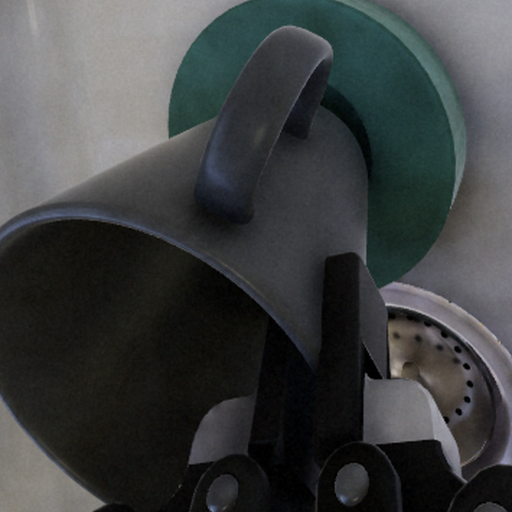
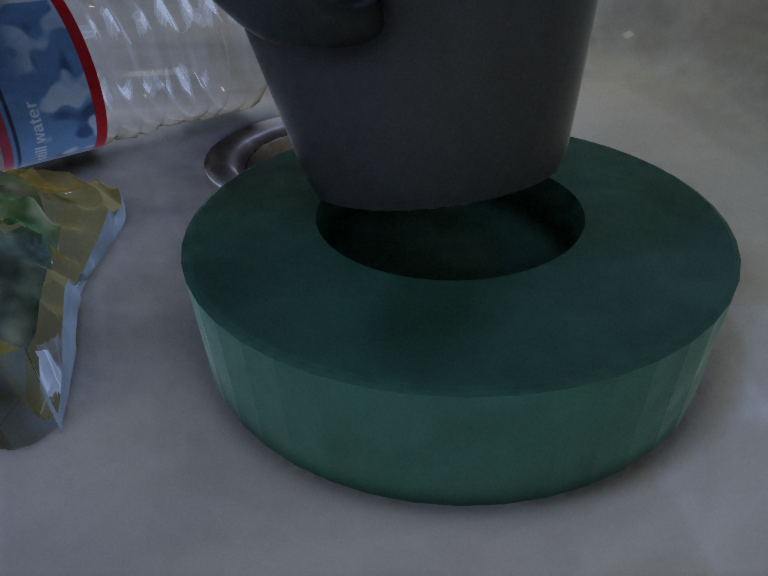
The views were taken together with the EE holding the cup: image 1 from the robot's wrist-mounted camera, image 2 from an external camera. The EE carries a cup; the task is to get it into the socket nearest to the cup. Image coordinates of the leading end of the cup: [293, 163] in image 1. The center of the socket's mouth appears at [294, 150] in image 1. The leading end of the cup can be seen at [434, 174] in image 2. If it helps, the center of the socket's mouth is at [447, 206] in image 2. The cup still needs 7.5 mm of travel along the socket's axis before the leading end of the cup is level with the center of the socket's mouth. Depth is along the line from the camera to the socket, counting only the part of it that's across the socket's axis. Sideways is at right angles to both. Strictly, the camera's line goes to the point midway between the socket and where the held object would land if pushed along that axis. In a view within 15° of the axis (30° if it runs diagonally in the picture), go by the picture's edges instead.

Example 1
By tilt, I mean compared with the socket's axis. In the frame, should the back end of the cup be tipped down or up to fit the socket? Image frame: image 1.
up

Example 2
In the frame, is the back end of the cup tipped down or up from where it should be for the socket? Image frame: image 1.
down
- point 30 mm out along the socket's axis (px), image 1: [257, 178]
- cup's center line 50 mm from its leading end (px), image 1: [236, 248]
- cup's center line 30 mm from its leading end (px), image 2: [421, 35]
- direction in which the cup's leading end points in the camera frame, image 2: [0.13, 0.89, 0.43]
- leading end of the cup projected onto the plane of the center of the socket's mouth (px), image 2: [434, 203]
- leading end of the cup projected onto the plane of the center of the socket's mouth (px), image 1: [301, 157]

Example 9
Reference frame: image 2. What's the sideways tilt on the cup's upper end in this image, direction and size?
Left, 6°

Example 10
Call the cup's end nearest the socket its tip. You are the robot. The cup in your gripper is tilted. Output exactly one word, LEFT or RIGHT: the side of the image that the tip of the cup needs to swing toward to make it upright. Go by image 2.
LEFT
